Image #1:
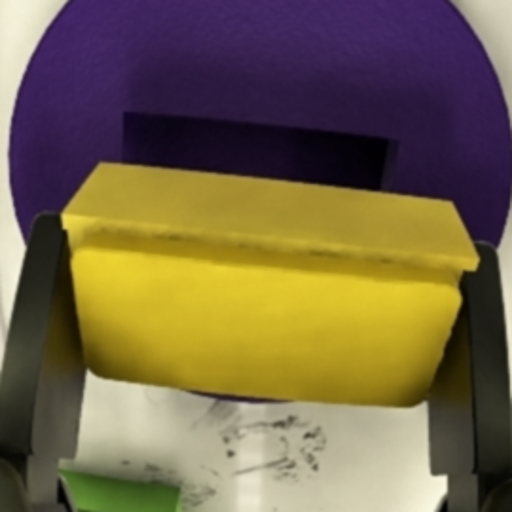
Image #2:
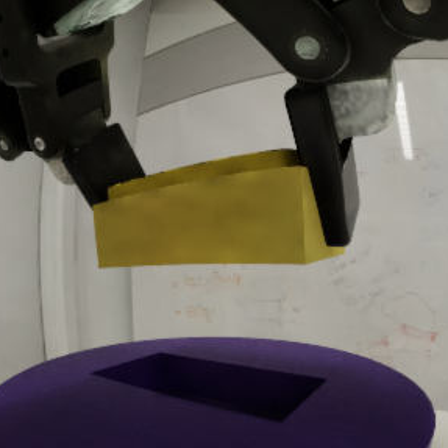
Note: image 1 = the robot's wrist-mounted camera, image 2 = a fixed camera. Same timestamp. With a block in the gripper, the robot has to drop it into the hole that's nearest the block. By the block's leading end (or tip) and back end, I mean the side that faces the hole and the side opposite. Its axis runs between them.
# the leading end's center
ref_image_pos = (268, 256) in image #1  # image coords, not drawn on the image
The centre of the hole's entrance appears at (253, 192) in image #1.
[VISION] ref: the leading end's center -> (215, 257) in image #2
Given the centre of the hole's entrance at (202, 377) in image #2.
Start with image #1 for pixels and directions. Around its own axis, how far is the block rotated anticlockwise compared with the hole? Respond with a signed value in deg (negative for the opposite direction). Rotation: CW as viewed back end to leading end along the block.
-0.5
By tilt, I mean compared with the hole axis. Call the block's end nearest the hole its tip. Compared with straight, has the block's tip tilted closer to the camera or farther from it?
Closer to the camera.
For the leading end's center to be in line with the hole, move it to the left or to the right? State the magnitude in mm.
Left, 5.2 mm
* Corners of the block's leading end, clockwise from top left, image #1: (99, 161), (452, 201), (413, 335), (108, 304)
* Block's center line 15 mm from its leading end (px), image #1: (263, 305)
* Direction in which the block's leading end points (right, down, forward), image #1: [-0.04, -0.52, 0.85]
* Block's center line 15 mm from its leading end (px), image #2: (211, 203)
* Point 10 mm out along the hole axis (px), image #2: (201, 344)
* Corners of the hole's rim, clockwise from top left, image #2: (88, 373), (160, 352), (327, 379), (281, 422)
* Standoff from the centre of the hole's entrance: 34.9 mm
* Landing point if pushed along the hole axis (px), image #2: (216, 380)
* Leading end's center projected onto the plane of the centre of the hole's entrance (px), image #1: (274, 195)
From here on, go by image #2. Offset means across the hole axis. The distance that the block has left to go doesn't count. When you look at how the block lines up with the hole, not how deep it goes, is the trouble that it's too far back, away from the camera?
No
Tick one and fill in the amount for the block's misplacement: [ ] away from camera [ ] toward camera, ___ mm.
Toward camera, 3.2 mm
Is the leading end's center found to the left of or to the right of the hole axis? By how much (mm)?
Right, 4.1 mm
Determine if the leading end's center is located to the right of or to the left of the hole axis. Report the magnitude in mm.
Right, 4.1 mm
